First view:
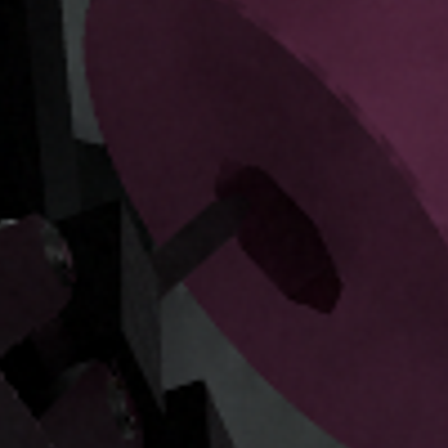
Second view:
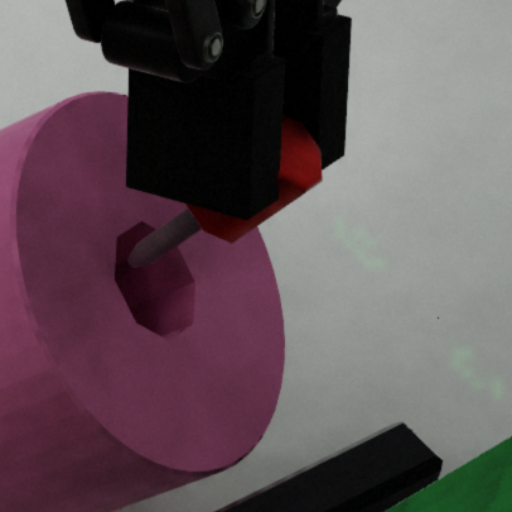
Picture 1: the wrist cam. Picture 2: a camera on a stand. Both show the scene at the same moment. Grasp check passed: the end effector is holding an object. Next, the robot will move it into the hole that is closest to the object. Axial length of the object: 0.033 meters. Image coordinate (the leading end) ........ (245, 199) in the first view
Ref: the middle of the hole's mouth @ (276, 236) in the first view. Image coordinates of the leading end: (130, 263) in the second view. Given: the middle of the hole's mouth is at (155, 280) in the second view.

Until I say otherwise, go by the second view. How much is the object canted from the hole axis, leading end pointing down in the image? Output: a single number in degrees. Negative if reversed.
9.6

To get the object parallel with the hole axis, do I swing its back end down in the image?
Yes

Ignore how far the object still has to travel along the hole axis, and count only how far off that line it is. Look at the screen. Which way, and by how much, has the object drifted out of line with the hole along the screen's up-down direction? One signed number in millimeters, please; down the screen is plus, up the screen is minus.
-3.4 mm

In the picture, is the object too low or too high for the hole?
It's too high in the picture.

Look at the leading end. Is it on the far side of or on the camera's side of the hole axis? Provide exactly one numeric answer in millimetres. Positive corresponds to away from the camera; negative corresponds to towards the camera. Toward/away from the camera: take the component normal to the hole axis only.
-7.9

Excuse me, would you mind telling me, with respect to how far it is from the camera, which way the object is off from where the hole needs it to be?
Too near the camera
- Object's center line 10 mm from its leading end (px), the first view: (167, 266)
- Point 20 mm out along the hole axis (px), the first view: (103, 366)
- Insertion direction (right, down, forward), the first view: [0.78, -0.54, 0.33]
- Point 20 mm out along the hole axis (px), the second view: (266, 235)
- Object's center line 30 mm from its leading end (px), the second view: (278, 159)
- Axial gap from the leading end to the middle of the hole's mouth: 3.3 mm
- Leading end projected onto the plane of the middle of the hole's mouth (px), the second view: (112, 270)
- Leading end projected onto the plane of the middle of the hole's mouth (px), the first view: (274, 177)
